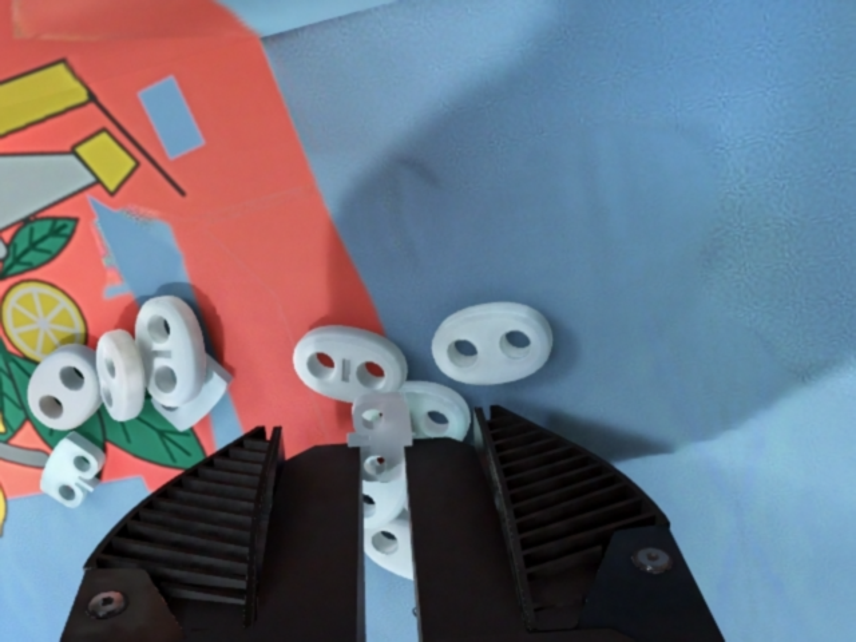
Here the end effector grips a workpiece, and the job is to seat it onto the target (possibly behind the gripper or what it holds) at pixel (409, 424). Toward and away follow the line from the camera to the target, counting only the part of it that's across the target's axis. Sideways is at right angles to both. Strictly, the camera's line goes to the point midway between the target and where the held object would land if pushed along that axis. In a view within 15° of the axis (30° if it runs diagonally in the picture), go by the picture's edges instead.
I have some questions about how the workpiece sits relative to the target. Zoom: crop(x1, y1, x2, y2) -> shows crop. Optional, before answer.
crop(260, 280, 540, 560)
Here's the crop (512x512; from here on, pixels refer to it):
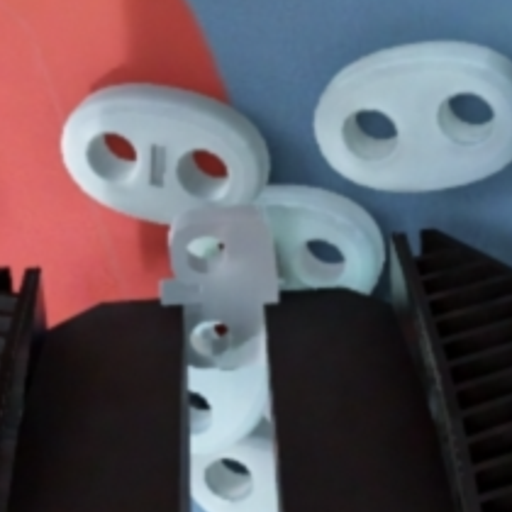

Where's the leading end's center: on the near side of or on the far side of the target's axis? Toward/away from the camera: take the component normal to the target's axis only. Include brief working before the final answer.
Leading end at (218, 280), target at (273, 264)
Gap along the axis ≈ 4.5 mm
Pushed straight on, it lands at (231, 259)
Its miss has a component of 16.6 px to the far side
Scale that way ≈ 7.75 px/mm
Offset = 16.6 / 7.75 = 2.1 mm
So: Far side

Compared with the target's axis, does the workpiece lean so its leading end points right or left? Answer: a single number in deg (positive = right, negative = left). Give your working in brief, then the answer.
Leading end at (218, 280)
10 mm back along its center line: (221, 333)
If it were straight, that would be at (190, 330)
The difference has a component of 28.6 px right
At about 9.95 px/mm, that's 28.6 / 9.95 = 2.9 mm
Its tail end leans asin(2.9 / 10) = 17° that way, so its leading end points left
So: -17

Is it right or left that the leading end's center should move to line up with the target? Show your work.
Leading end at (218, 280), target at (273, 264)
Gap along the axis ≈ 4.5 mm
Pushed straight on, it lands at (231, 259)
Its miss has a component of 39.8 px left
Scale that way ≈ 9.27 px/mm
Offset = 39.8 / 9.27 = 4.3 mm
So: Right
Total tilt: 18°
